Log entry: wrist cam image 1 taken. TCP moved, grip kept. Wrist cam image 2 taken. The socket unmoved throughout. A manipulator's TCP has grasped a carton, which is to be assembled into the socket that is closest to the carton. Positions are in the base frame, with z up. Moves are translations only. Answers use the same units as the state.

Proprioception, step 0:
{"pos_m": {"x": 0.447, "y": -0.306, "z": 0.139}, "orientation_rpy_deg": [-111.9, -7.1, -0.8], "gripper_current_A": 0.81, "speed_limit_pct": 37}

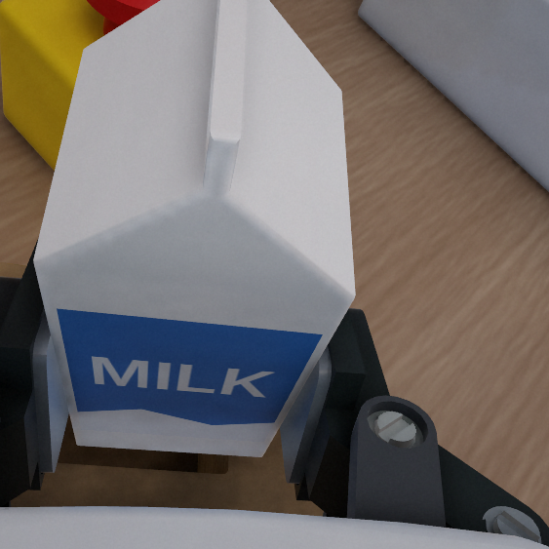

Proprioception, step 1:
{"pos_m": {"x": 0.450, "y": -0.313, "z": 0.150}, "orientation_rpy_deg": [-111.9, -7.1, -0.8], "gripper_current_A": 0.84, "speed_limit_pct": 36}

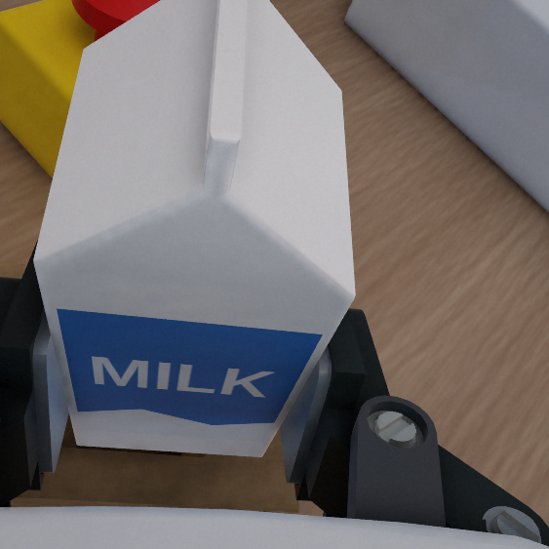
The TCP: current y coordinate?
-0.313
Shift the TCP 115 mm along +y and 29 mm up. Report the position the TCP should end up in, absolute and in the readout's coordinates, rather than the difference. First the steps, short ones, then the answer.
Now at {"x": 0.450, "y": -0.313, "z": 0.150}
Move by {"x": 0.000, "y": 0.115, "z": 0.029}
x: 0.450 + 0.000 = 0.450
y: -0.313 + 0.115 = -0.198
z: 0.150 + 0.029 = 0.179
=> {"x": 0.450, "y": -0.198, "z": 0.179}
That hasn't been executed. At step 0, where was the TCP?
{"x": 0.447, "y": -0.306, "z": 0.139}
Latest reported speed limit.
36%
